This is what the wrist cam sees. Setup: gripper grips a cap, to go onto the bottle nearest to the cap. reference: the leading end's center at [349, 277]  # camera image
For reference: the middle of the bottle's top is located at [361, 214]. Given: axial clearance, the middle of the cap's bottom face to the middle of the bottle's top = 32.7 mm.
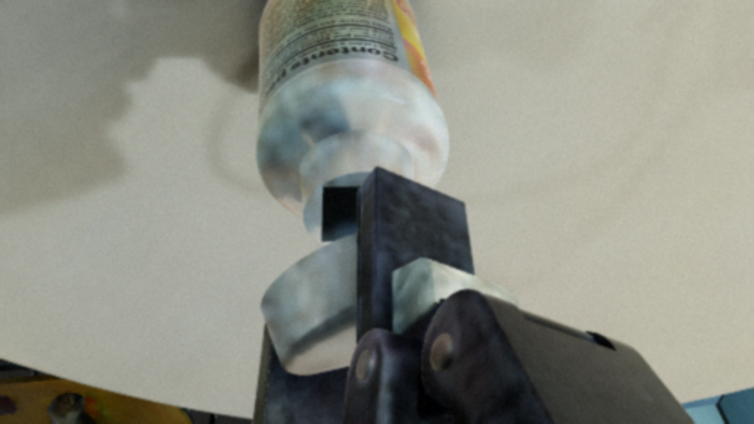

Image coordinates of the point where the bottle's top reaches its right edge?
[420, 207]
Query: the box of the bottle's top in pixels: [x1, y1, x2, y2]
[303, 172, 419, 252]
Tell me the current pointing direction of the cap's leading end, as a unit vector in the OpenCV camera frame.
[-0.40, -0.81, 0.44]
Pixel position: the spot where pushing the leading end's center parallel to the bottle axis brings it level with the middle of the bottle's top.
[338, 173]
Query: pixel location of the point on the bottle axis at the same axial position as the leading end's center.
[375, 317]
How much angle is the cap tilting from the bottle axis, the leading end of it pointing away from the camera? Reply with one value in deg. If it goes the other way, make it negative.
-15.6
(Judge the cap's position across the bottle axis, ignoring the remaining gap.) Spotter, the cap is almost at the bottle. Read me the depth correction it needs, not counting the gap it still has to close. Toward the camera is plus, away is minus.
-15.9 mm
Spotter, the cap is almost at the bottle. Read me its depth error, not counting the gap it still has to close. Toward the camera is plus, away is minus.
+15.9 mm
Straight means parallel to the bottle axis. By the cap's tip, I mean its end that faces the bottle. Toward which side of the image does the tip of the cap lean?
Left
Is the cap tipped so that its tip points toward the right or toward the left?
Its tip points toward the left.
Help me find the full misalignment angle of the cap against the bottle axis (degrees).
22.5°
